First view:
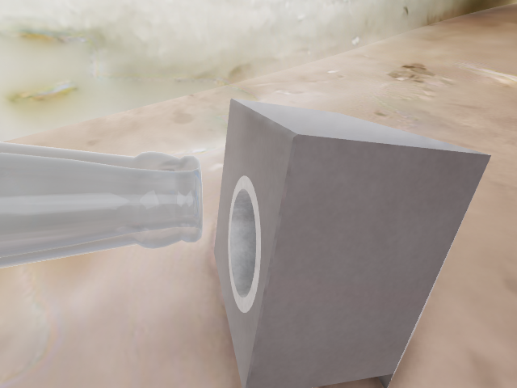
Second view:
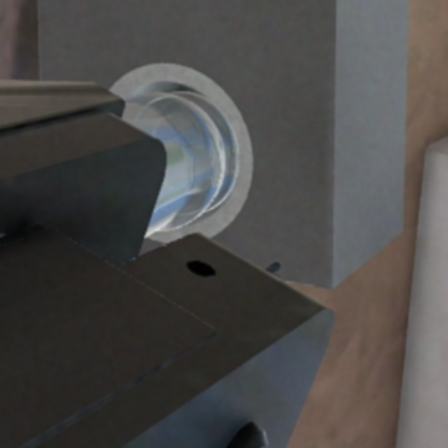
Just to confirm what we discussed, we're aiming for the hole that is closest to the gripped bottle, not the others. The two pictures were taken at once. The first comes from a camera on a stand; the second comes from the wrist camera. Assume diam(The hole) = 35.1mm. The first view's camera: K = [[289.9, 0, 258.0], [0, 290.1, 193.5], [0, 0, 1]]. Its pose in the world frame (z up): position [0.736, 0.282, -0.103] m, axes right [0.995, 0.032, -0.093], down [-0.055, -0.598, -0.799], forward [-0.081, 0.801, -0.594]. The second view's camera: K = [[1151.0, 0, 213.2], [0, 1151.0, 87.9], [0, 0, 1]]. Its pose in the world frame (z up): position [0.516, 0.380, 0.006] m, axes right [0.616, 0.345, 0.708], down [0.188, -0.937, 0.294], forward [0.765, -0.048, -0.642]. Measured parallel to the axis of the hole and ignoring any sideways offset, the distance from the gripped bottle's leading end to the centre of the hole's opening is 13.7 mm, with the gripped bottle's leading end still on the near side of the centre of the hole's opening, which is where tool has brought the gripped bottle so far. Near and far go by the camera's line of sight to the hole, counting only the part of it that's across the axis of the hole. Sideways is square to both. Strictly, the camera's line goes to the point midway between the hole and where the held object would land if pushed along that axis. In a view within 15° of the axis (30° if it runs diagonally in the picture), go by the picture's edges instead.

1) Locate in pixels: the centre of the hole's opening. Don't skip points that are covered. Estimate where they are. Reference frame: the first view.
[241, 241]
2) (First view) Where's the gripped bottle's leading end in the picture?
[200, 198]
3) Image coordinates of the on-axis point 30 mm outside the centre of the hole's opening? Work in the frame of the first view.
[144, 242]
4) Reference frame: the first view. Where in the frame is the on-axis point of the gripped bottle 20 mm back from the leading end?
[132, 200]
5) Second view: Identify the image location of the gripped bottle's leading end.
[190, 151]
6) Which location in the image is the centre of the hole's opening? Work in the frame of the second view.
[168, 154]
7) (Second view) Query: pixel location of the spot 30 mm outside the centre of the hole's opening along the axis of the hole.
[101, 181]
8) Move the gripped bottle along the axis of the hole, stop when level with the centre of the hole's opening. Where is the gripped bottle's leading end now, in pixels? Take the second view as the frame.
[218, 140]
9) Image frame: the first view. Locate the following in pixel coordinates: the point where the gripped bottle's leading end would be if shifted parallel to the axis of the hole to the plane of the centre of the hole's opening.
[243, 200]
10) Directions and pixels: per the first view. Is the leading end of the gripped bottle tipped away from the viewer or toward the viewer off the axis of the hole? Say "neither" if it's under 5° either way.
neither
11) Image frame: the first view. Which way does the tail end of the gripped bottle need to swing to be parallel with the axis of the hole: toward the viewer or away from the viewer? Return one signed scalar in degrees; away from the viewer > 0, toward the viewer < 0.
-3
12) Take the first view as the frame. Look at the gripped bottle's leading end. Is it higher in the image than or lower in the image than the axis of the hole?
higher
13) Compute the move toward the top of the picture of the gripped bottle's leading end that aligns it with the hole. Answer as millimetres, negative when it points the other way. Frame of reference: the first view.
-14
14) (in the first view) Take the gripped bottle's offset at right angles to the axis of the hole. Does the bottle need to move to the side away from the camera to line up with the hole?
Yes
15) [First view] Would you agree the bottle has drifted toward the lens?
Yes
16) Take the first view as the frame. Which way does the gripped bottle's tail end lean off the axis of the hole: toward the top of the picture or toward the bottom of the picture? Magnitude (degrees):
3° down
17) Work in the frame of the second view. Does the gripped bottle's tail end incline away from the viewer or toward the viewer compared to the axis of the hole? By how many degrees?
4° away
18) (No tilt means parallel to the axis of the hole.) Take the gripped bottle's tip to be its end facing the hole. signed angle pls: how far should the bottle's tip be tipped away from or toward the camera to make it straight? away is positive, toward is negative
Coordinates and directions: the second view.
+4°
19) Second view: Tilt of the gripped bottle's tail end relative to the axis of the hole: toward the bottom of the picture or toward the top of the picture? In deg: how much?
3° up
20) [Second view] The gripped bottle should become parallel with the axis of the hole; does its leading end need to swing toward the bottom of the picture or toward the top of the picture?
up
